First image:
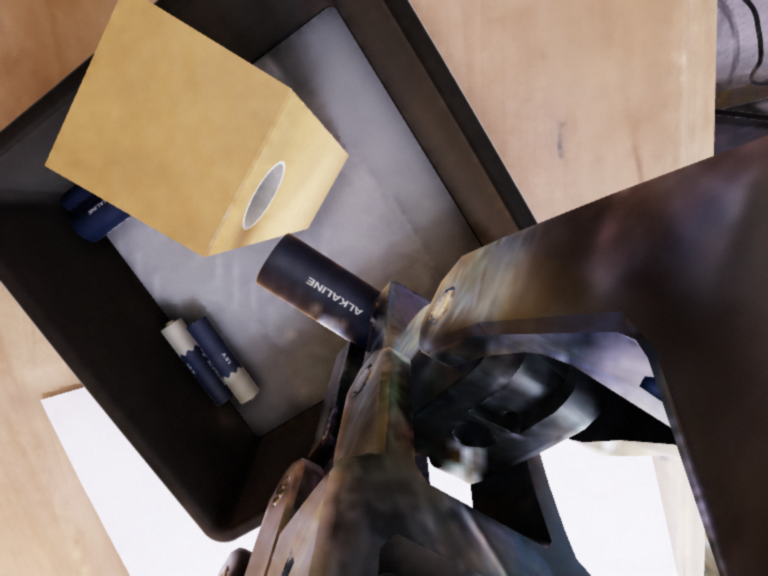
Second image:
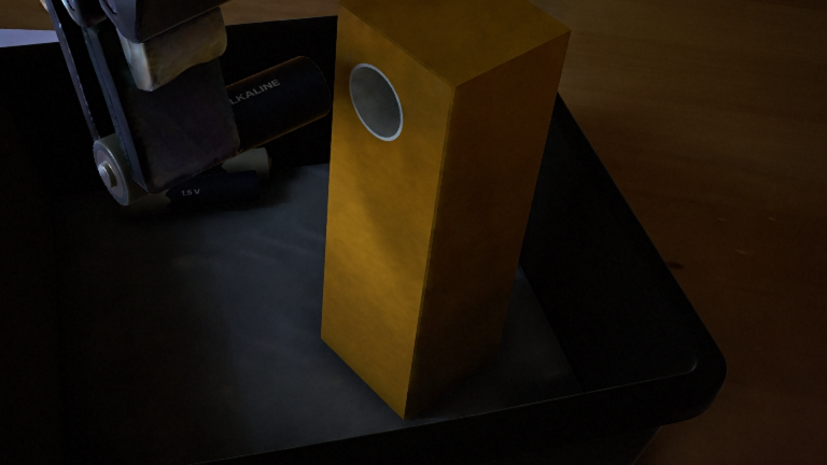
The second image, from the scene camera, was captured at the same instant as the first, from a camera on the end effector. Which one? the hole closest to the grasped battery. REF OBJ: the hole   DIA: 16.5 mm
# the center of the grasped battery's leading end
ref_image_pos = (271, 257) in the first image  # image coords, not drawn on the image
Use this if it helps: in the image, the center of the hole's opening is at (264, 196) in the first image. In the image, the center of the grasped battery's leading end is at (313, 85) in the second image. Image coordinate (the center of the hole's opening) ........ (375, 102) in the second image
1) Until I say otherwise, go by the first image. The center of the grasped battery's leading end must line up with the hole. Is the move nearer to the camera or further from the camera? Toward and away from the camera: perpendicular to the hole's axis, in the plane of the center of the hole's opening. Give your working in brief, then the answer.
The first image: leading end at (271, 257), hole at (264, 196)
The second image: leading end at (313, 85), hole at (375, 102)
Let g be the gap along the axis, d the offset away from the first image's camera, and s the offset downward in the first image
s ≈ 11.4 mm
In the first image it looks 8.2 mm out along the axis: 0.97 g + 0.23 d - 0.01 s = 8.2
In the second image it looks -9.1 mm across the axis (down is positive): 0.54 d - 0.84 s = -9.1
Solving: g = 8.4 mm, d = 0.9 mm
Final answer: Nearer
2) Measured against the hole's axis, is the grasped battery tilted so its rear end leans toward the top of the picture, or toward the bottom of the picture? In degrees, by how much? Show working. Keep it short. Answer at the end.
Leading end at (271, 257)
20 mm back along its center line: (344, 303)
If it were straight, that would be at (346, 300)
The difference has a component of 3.5 px toward the bottom of the picture
At about 4.22 px/mm, that's 3.5 / 4.22 = 0.8 mm
Its rear end leans asin(0.8 / 20) = 2° that way, so its leading end points toward the top of the picture
Final answer: Down, 2°
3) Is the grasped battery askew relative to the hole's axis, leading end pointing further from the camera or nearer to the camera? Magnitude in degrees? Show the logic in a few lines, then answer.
If it were straight, the grasped battery would be seen about 81° from end-on
It's seen about 83° from end-on
Its rear end leans 83 - 81 = 2° further from the camera, so its leading end points nearer to the camera
Final answer: Nearer, 2°
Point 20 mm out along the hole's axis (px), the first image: (339, 240)
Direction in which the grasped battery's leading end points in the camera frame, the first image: [-0.84, -0.54, -0.11]
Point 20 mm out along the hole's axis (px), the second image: (302, 137)
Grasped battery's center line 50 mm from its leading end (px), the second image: (106, 175)
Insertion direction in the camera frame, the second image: [0.74, -0.42, 0.52]
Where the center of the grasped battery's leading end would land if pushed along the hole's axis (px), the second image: (342, 72)
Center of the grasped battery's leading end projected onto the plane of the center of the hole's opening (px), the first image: (240, 238)
